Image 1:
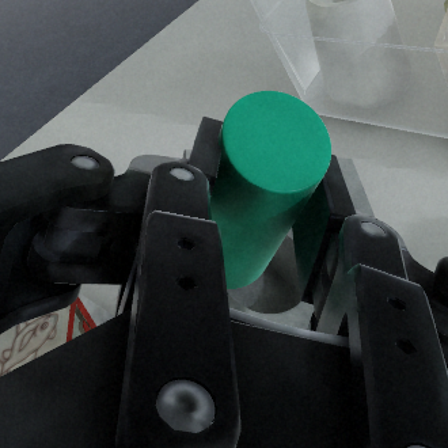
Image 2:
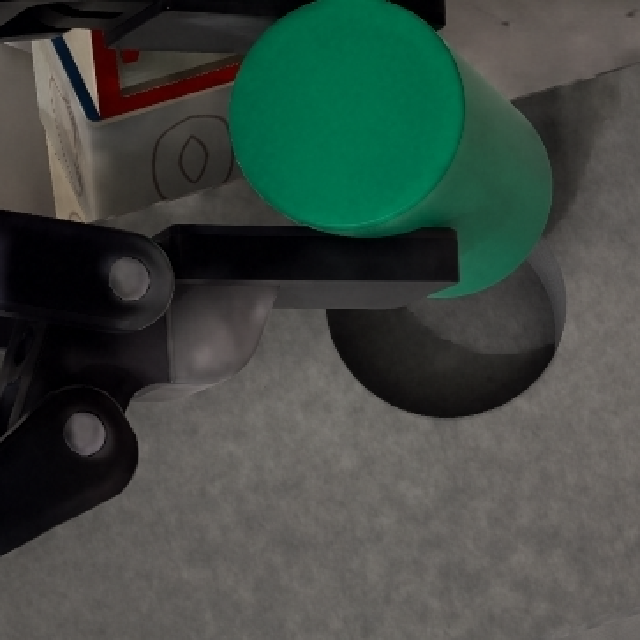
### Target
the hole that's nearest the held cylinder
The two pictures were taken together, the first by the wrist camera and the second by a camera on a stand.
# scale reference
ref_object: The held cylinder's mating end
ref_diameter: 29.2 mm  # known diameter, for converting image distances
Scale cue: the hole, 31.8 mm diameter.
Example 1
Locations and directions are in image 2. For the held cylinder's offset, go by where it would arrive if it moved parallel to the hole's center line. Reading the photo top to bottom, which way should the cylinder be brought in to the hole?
Toward the bottom
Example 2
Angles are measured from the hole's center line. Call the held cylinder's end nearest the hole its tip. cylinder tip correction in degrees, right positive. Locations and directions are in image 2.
-16
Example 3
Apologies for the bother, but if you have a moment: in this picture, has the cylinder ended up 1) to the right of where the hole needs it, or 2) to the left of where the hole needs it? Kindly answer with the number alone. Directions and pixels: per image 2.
2
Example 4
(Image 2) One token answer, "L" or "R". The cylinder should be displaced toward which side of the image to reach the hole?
R
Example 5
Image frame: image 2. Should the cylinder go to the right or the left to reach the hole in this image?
The right
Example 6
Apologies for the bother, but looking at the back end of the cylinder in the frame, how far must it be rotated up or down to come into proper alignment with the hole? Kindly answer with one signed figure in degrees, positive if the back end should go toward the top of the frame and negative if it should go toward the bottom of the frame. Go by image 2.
+5°
